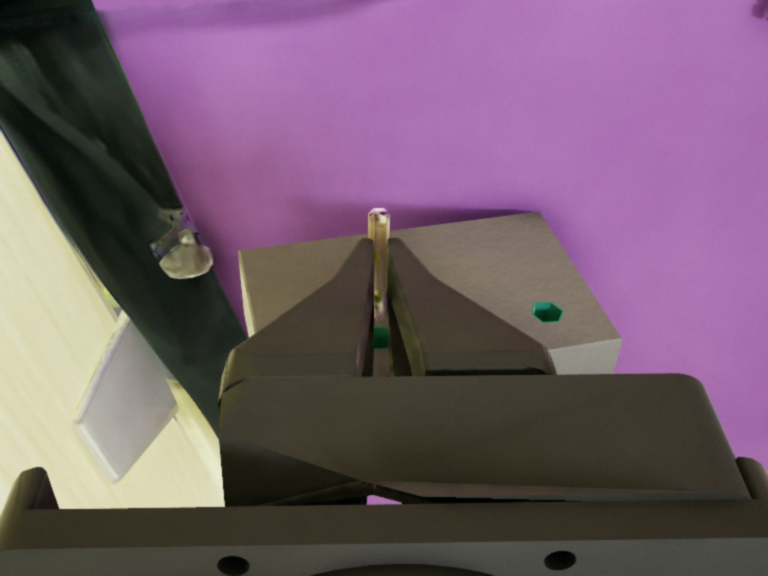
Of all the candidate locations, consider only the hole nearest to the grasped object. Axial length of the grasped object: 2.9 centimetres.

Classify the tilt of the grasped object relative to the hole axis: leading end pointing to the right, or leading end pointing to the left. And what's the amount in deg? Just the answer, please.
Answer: 1° right

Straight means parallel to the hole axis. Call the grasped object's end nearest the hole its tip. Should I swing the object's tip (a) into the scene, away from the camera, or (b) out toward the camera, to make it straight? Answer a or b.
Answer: a

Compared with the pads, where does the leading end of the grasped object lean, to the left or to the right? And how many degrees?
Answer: 0°

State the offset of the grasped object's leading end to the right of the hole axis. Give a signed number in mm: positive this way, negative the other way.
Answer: -0.6

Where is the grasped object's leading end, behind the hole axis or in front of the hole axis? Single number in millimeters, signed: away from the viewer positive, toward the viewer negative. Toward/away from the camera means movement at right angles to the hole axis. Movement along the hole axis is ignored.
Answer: -2.1

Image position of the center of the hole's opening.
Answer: x=380, y=337

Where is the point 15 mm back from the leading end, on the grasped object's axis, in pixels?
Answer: x=379, y=266

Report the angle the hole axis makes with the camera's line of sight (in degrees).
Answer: 46

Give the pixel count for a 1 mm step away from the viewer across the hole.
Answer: 2.8

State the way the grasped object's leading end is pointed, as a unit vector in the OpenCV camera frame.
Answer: [-0.01, 0.84, 0.55]

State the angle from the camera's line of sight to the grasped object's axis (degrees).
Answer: 55

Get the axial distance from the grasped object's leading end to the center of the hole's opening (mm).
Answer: 7.8

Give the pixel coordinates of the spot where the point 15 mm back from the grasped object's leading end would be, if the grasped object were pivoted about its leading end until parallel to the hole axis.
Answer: x=380, y=271

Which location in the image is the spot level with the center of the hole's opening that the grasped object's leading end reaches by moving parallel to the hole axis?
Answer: x=378, y=343

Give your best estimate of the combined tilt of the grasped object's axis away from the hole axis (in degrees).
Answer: 8
